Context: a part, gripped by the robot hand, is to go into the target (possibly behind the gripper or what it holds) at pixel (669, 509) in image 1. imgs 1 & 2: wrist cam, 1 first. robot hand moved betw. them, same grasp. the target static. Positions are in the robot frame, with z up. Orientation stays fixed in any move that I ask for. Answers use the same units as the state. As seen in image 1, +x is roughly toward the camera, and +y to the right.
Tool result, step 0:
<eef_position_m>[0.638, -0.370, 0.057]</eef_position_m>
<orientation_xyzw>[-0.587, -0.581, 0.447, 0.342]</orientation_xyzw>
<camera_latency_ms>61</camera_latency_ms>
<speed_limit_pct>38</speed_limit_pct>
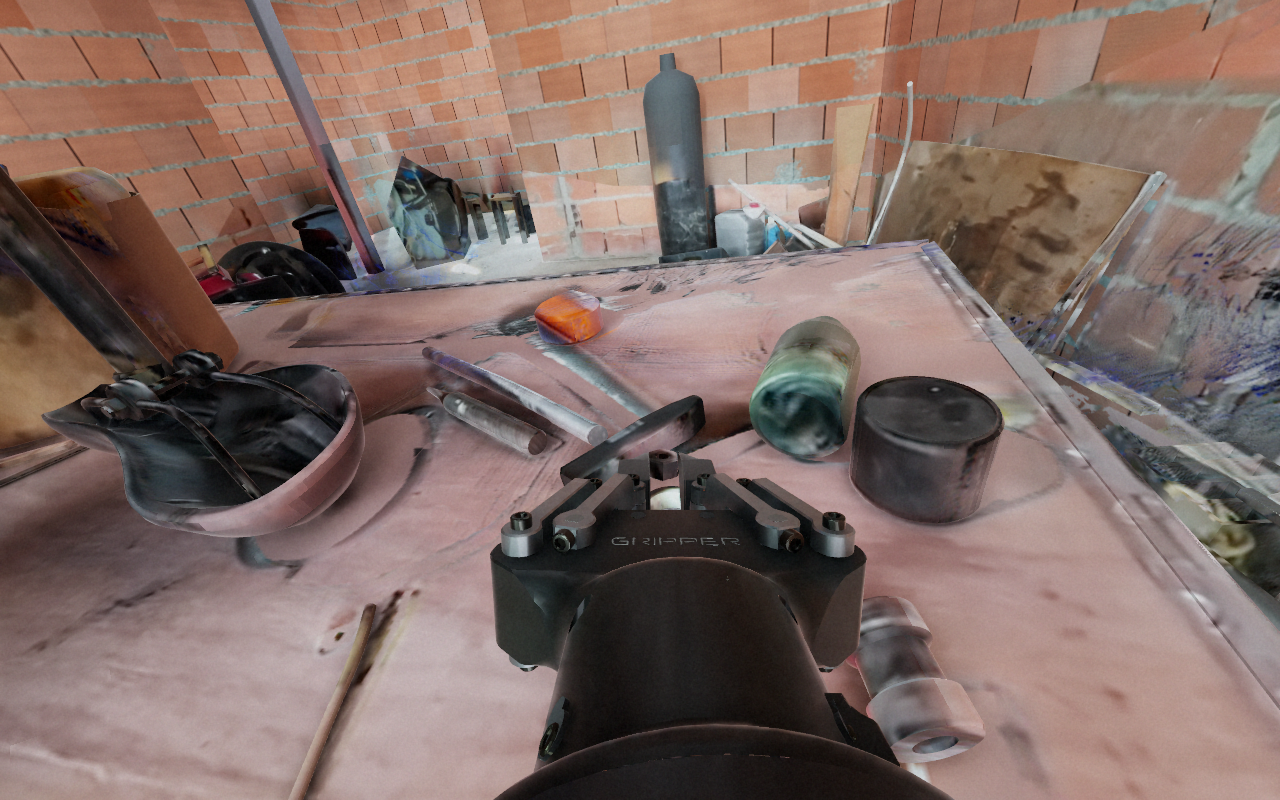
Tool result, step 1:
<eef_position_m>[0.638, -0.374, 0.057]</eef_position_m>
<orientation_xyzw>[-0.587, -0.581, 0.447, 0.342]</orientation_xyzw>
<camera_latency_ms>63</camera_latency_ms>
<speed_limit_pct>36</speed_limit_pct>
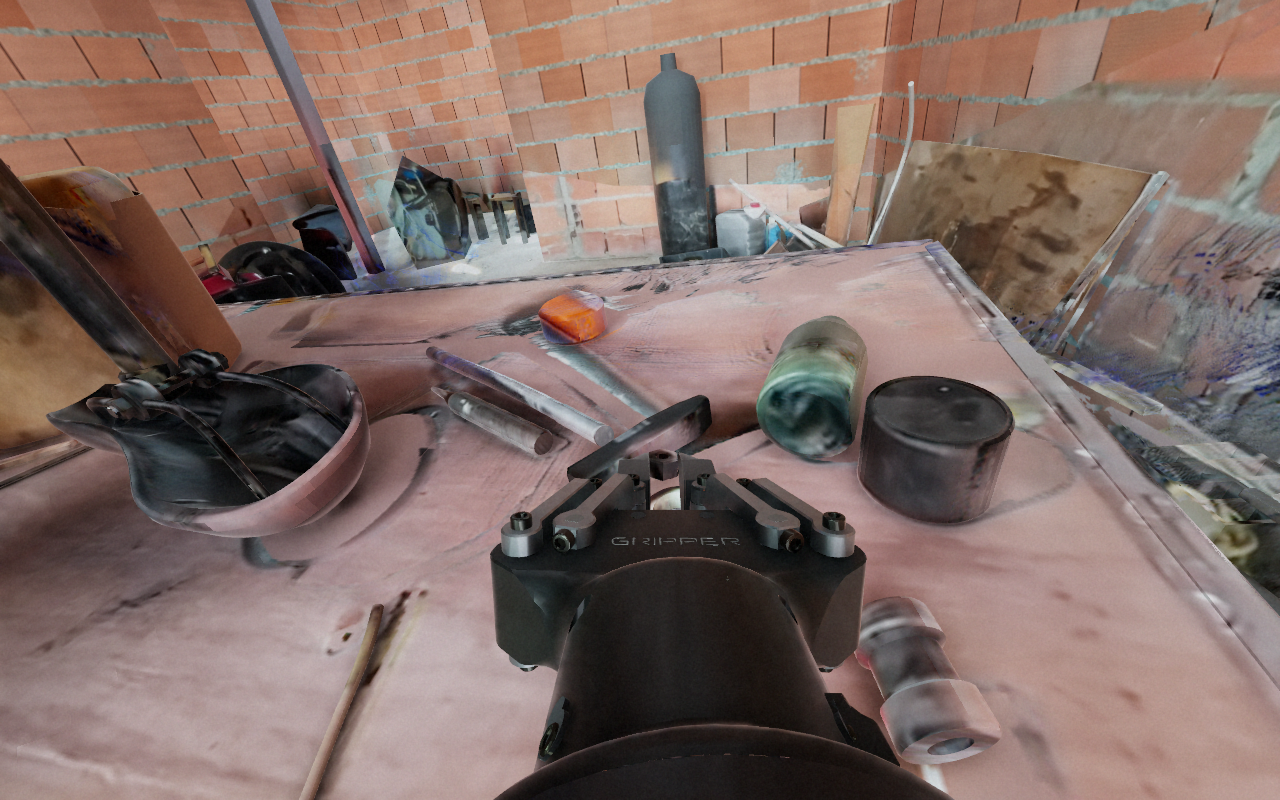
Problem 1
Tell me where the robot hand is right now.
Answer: [0.638, -0.374, 0.057]

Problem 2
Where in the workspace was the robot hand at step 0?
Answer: [0.638, -0.370, 0.057]

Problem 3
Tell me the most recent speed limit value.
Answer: 36%
